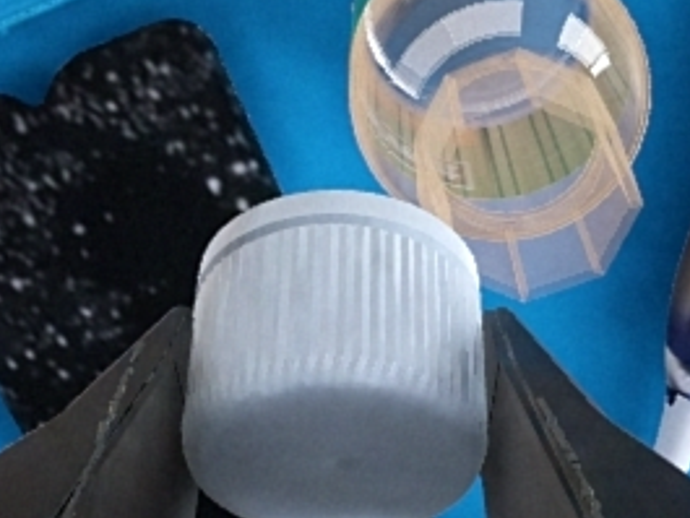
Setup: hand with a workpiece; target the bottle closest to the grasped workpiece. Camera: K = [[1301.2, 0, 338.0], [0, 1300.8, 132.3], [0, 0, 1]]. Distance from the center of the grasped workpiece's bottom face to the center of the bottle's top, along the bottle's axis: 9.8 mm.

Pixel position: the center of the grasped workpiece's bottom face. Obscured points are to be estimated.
[338, 286]
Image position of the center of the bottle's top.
[530, 201]
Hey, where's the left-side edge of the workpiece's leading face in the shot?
[201, 294]
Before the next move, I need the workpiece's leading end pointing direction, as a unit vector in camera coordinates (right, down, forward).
[0.02, -0.69, 0.72]
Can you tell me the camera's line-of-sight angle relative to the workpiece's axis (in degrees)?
50°
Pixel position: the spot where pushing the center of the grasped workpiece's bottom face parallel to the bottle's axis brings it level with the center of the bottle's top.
[340, 249]
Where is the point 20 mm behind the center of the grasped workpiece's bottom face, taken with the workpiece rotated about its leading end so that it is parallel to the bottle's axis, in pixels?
[333, 375]
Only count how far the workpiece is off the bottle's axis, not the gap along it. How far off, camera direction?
3.6 mm too far from the camera.
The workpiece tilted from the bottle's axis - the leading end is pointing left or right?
right
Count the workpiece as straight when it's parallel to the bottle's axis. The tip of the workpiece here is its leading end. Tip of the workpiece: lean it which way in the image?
Left
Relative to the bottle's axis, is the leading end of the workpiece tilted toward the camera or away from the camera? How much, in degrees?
toward, 24°
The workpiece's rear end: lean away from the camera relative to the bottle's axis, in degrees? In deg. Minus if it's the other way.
24
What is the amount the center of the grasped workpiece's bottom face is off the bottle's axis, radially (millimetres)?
23.6 mm
